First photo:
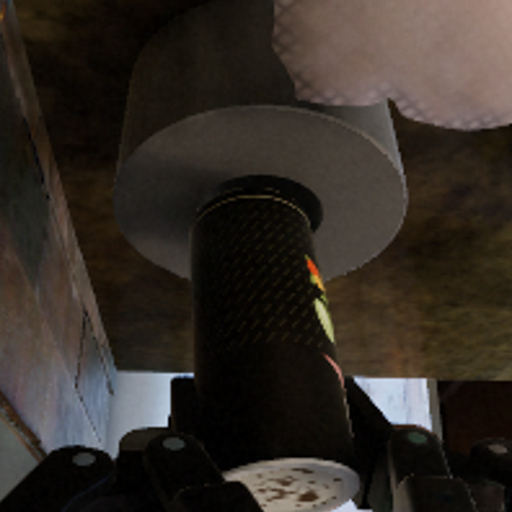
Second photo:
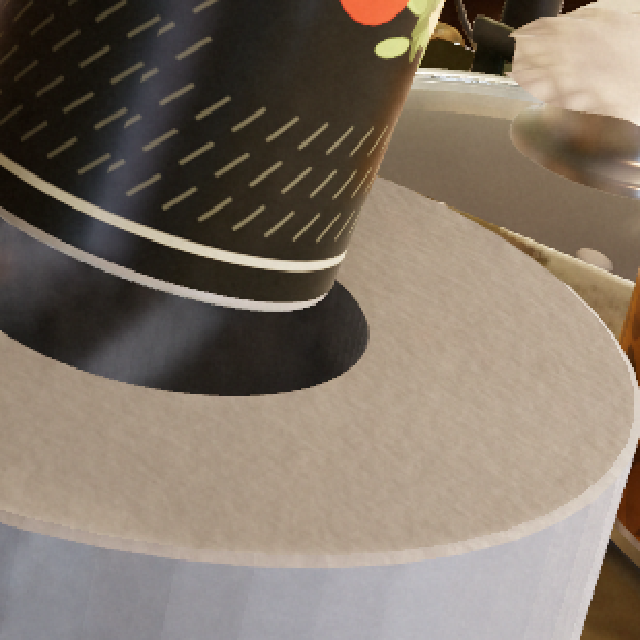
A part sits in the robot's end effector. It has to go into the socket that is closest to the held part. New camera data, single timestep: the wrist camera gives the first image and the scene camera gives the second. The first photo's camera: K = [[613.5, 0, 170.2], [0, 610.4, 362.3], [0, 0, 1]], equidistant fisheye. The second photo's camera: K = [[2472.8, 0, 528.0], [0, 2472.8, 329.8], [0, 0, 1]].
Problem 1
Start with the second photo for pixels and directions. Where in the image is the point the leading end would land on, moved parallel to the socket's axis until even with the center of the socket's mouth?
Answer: (128, 280)
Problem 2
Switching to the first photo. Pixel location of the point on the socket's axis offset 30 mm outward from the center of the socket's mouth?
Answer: (262, 292)
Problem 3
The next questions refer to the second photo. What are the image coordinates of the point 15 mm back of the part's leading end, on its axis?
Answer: (193, 80)
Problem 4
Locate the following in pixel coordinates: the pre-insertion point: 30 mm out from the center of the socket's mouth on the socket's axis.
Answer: (220, 7)
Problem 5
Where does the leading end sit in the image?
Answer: (140, 220)
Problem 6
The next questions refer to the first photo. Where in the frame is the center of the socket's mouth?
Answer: (260, 215)
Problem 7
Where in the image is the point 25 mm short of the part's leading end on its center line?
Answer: (257, 289)
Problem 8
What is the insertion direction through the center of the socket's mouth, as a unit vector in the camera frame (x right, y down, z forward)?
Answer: [0.06, -0.91, 0.41]
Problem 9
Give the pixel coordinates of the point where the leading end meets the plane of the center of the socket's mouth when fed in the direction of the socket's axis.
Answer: (249, 216)
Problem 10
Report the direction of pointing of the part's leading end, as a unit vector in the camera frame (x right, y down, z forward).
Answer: [-0.02, -0.82, 0.57]
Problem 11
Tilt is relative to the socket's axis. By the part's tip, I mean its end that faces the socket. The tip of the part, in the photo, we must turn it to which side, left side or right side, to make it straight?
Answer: right
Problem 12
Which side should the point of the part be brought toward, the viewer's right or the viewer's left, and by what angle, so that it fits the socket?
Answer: The viewer's right, 5°
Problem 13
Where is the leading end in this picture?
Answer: (249, 232)
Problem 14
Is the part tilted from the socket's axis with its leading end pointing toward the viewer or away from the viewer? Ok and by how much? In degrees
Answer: 10° away
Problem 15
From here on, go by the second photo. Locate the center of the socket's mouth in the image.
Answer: (163, 292)
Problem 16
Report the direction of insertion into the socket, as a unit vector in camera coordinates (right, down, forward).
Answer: [-0.24, 0.88, 0.40]
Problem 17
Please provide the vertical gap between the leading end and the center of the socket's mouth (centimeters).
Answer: 0.7
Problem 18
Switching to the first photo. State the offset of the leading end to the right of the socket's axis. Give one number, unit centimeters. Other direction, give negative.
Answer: -0.4
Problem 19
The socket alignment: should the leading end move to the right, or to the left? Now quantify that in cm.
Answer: 0.4 cm right
